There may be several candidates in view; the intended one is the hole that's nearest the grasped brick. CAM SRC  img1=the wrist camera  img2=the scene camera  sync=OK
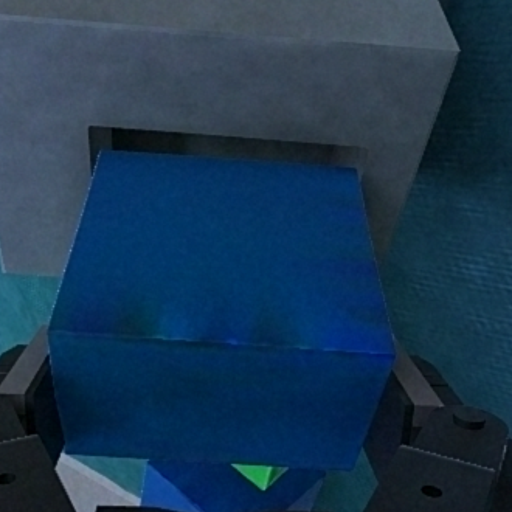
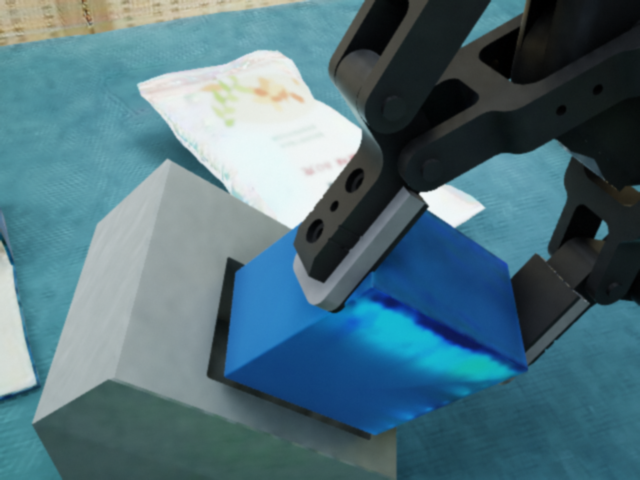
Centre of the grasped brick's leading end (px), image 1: (223, 220)
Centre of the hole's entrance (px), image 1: (222, 205)
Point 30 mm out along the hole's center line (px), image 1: (220, 288)
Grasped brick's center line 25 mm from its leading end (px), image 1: (222, 283)
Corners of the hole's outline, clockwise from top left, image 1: (87, 125), (371, 146), (334, 272), (96, 255)
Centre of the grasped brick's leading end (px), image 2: (306, 355)
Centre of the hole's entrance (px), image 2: (300, 350)
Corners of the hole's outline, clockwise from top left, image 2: (227, 256), (373, 330), (371, 441), (206, 377)
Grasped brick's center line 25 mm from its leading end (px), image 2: (358, 326)
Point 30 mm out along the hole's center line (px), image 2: (362, 321)
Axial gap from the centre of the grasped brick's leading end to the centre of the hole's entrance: 2.8 mm
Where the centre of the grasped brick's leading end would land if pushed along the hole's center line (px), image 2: (301, 358)
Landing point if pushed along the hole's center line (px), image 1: (223, 213)
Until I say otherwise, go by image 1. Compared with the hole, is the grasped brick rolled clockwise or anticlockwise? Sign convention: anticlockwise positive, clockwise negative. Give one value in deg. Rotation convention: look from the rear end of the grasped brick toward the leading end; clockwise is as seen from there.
0
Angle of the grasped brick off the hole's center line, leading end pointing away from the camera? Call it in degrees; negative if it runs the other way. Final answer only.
+4
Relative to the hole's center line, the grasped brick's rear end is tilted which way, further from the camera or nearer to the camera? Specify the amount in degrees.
4° nearer
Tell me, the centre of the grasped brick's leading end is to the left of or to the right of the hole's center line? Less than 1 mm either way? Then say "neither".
neither
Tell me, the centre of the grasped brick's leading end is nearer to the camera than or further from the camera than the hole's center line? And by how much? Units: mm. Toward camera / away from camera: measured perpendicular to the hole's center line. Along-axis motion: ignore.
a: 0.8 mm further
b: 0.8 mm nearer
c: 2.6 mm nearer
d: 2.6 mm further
d
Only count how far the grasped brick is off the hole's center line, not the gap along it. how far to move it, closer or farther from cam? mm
closer, 2.6 mm
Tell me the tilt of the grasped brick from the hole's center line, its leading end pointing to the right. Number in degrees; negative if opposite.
0
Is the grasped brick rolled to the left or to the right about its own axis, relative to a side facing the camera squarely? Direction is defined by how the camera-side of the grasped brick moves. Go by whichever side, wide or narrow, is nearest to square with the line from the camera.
Right
